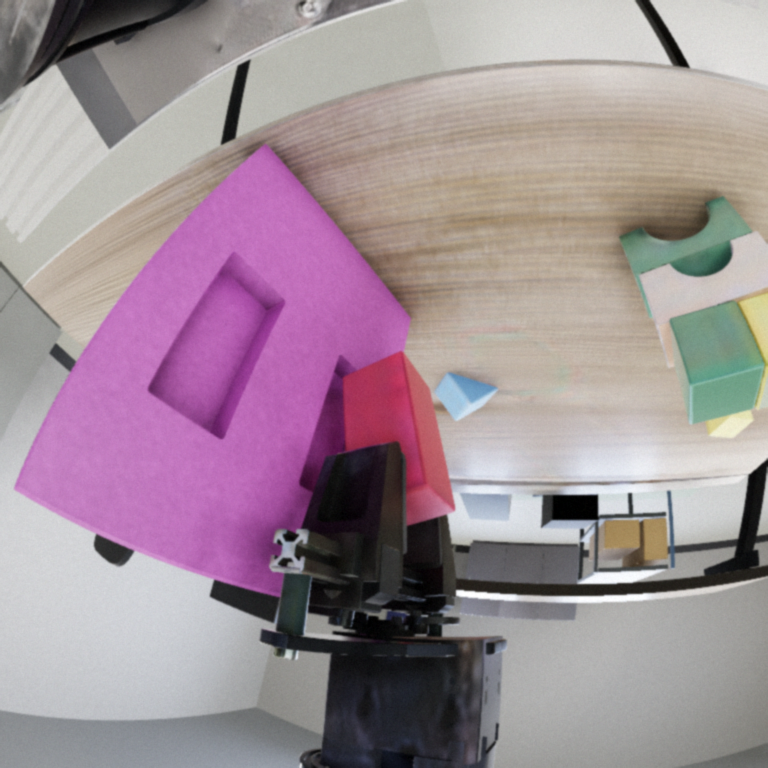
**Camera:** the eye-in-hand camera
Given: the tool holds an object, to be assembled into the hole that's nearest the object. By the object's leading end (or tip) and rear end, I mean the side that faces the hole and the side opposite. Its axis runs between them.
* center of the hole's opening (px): x=342, y=430
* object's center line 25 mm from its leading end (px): x=419, y=431
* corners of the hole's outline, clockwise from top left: x=339, y=353, x=377, y=389, x=347, y=510, x=298, y=484
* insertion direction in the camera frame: [-0.82, 0.16, 0.55]
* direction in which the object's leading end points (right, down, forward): [-0.88, 0.38, 0.30]
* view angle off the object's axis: 65.9 deg
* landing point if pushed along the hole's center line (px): x=342, y=453
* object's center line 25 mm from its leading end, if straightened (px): x=416, y=447
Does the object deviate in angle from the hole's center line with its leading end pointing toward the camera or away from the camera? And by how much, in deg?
toward, 13.8 deg
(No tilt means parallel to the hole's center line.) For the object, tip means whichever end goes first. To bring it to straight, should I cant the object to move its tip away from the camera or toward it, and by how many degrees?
Tip away from the camera, 13.8°
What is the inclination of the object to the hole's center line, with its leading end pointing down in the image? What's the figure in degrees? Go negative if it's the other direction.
13.8
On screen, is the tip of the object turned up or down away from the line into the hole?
down
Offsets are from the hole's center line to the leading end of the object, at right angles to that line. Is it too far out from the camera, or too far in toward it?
Too far in toward the camera, 1.7 mm.
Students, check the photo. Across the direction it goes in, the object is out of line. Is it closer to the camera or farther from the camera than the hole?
Closer
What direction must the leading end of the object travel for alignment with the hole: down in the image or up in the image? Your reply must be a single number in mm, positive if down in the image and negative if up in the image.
-9.7
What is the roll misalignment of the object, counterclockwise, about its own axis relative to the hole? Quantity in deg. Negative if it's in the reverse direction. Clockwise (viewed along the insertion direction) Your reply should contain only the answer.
1.5
